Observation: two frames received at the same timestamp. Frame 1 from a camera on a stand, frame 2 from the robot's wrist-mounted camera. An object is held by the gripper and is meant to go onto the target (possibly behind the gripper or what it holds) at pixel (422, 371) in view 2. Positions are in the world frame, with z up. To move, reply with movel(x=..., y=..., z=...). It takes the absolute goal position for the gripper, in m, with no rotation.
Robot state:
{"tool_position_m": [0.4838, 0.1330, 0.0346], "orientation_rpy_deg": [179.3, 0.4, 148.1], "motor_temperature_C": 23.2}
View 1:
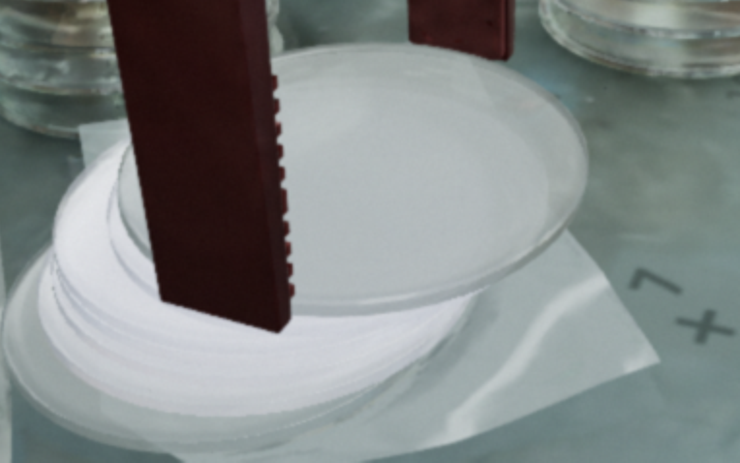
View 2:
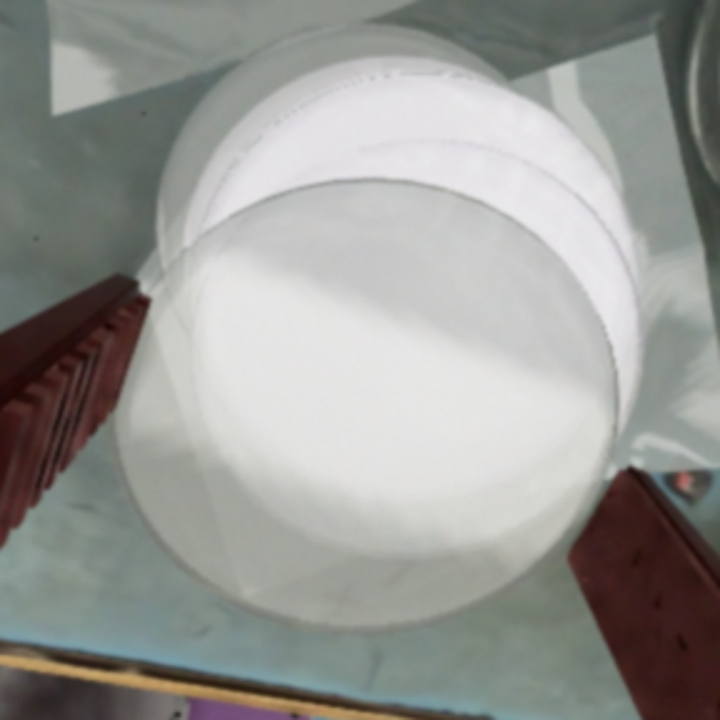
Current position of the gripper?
[0.4838, 0.1330, 0.0346]
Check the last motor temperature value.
23.2 C
